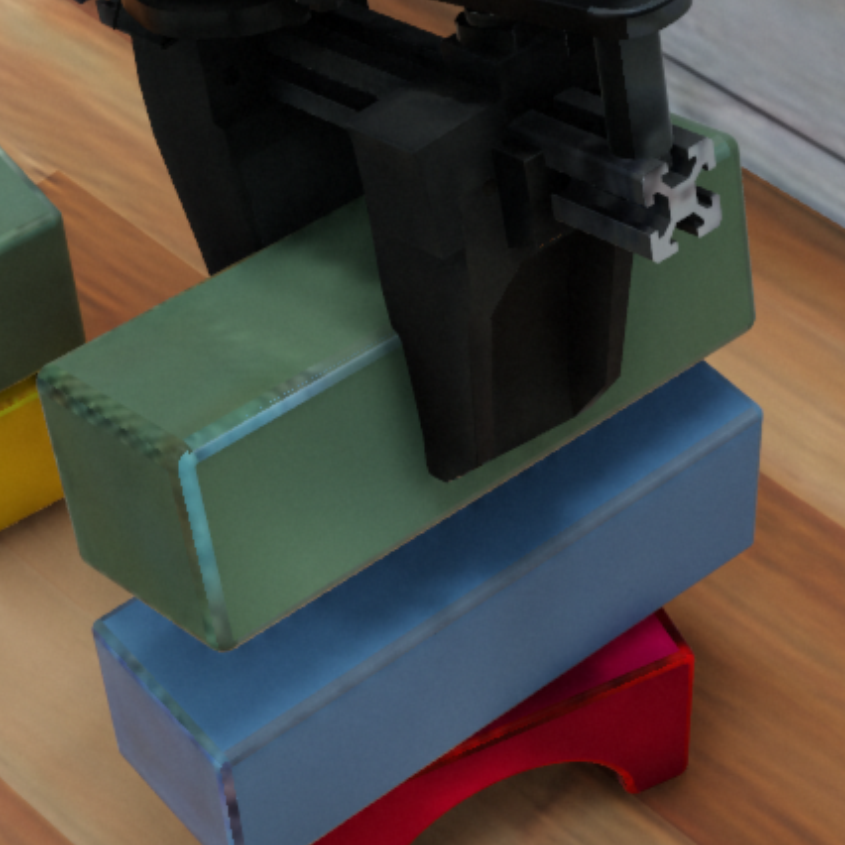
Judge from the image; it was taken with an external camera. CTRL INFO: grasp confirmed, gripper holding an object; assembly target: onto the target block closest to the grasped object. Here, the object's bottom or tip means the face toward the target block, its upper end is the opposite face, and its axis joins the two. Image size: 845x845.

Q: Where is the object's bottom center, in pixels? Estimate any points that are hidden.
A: x=428, y=445

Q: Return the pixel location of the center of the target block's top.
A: x=431, y=512

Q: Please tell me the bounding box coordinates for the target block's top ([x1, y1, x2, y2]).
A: [84, 284, 765, 771]

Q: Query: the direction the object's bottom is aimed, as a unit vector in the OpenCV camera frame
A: [0.17, 0.81, 0.56]

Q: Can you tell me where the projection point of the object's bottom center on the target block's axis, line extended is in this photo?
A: x=427, y=443

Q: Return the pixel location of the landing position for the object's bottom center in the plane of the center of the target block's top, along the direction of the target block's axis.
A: x=433, y=514

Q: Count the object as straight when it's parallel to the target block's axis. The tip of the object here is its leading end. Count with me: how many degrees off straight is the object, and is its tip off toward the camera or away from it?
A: 15 degrees, toward the camera.

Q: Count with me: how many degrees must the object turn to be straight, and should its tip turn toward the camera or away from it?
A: 15 degrees, away from the camera.

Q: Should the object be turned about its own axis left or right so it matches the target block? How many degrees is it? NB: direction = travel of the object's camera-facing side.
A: 2 degrees left

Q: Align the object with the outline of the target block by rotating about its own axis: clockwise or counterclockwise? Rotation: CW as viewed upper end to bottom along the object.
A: Clockwise

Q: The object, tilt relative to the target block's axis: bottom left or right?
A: Right

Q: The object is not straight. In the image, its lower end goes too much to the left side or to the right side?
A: right

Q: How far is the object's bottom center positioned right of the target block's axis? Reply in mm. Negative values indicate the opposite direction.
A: 0.2

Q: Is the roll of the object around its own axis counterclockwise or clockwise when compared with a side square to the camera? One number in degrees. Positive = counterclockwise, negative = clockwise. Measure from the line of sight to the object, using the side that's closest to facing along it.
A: 34
